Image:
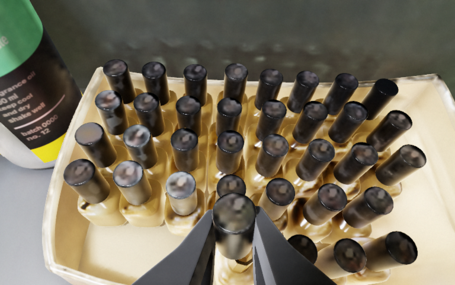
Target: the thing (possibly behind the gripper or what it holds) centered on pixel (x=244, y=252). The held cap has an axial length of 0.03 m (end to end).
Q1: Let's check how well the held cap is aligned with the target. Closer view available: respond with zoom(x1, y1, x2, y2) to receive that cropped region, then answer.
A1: zoom(170, 185, 270, 285)
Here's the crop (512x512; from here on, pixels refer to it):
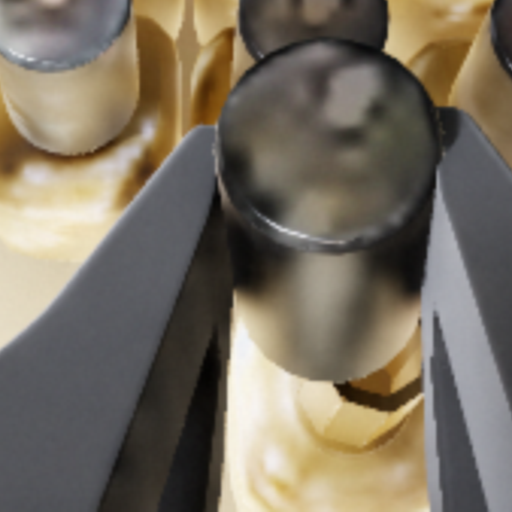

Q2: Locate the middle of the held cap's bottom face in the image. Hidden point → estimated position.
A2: [329, 288]

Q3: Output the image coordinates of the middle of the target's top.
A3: [379, 344]

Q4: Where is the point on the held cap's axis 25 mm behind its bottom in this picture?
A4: [328, 163]

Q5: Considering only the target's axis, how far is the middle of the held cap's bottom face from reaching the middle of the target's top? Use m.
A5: Hard to tell from nearly end-on: probably 0.008 to 0.024 m. A look from the side would settle it.

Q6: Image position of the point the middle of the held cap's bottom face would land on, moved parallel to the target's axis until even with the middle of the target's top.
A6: [314, 325]

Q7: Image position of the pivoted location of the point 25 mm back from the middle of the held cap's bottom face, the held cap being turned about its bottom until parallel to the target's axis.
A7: [361, 211]

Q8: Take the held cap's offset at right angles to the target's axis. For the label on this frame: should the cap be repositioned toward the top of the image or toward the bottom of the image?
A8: Bottom

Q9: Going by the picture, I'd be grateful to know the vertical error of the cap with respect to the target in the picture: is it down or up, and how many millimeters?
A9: Up, 2 mm

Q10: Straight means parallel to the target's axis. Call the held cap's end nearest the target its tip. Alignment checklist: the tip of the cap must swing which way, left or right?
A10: left

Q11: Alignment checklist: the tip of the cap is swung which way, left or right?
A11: right

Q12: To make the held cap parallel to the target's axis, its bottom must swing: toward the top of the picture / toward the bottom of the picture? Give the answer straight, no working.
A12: Up
